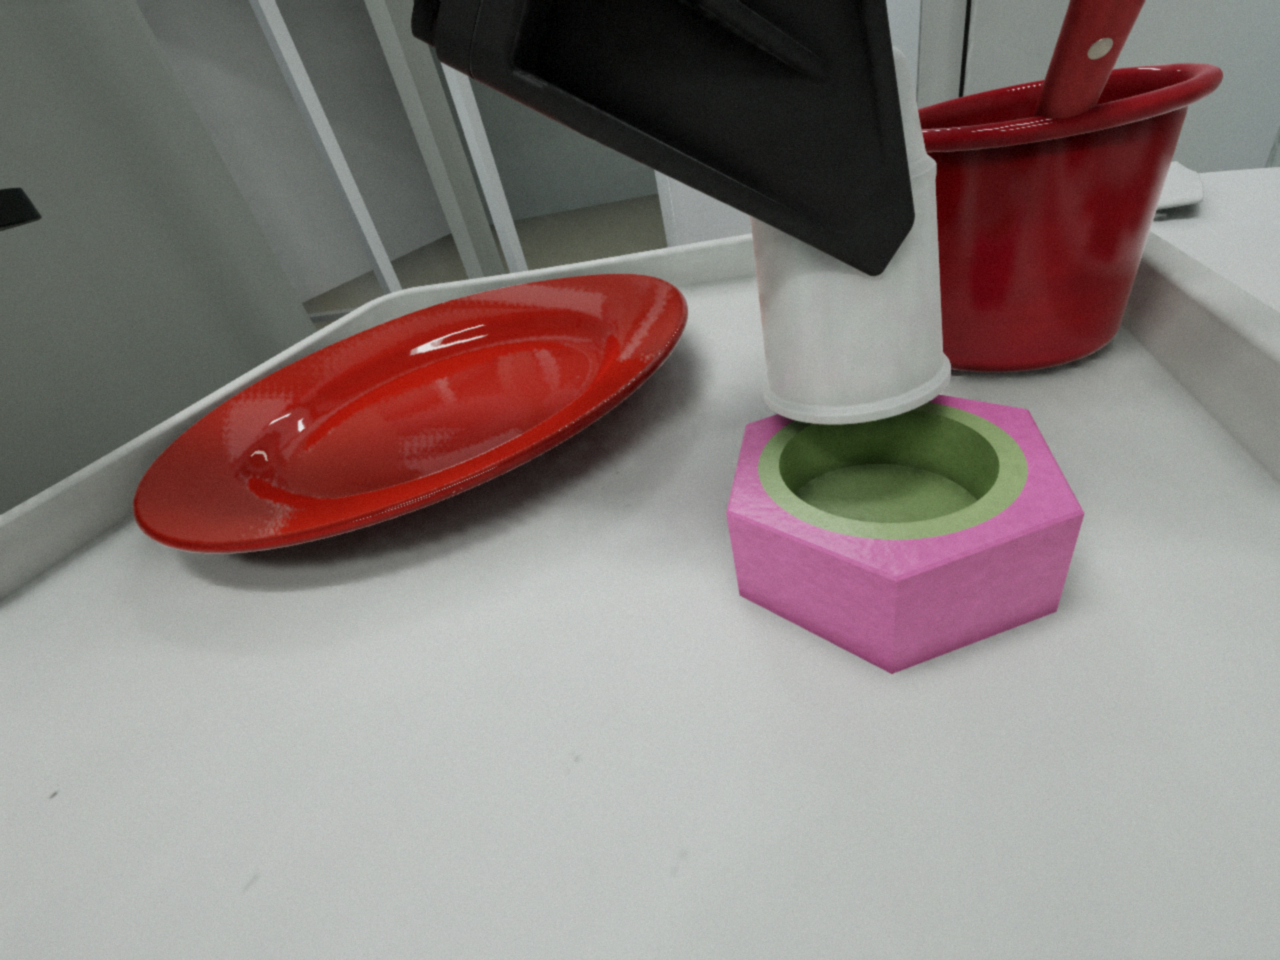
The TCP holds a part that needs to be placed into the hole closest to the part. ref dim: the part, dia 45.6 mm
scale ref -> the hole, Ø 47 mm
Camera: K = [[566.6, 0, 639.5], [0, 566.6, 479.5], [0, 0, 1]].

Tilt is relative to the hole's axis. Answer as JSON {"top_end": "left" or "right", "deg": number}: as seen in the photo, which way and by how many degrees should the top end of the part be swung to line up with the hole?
{"top_end": "right", "deg": 4}
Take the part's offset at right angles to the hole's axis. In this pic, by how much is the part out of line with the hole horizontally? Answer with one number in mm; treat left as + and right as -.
+7 mm
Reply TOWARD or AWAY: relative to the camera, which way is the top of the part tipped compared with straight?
AWAY
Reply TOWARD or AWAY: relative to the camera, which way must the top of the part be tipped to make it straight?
TOWARD
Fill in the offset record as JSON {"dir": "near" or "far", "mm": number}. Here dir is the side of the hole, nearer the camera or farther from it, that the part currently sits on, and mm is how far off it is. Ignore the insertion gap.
{"dir": "far", "mm": 24}
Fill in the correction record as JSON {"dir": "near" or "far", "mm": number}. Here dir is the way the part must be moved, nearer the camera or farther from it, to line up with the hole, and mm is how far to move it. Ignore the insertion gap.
{"dir": "near", "mm": 24}
